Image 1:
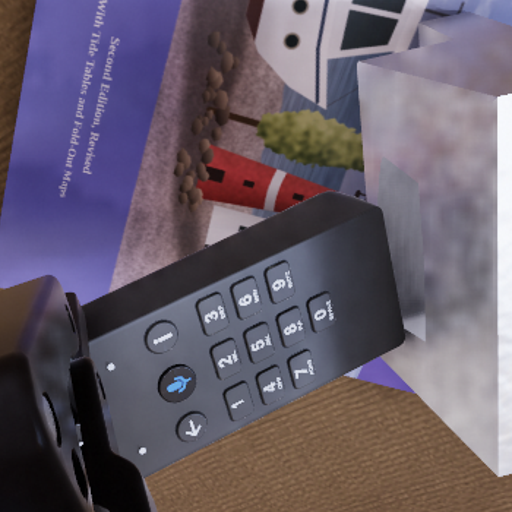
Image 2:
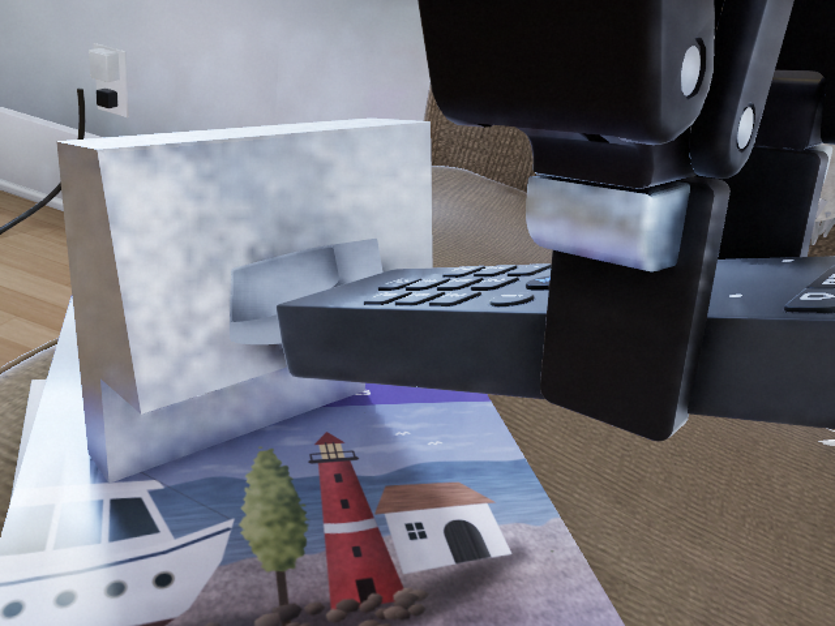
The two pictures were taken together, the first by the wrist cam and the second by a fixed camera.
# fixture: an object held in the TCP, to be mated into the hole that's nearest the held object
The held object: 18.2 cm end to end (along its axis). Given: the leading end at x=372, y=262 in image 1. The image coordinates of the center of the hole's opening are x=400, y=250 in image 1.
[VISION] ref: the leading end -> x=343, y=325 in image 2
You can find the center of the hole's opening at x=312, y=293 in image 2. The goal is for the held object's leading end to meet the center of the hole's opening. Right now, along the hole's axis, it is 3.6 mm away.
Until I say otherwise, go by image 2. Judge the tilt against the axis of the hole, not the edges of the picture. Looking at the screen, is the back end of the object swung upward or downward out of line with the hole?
upward

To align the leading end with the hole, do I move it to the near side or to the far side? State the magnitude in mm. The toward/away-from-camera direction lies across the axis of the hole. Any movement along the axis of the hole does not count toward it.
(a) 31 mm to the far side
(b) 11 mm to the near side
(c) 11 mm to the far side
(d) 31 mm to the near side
b

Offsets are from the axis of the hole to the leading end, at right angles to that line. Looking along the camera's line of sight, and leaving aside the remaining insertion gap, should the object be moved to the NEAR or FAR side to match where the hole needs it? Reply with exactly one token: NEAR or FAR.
NEAR
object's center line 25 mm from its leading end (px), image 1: x=296, y=299
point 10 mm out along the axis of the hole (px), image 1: x=364, y=259
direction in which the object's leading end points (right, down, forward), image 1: [0.89, -0.40, 0.22]
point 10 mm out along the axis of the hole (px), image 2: x=334, y=301
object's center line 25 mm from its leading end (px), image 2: x=410, y=327
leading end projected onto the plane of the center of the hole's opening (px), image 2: x=335, y=322
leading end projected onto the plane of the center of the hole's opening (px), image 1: x=384, y=259
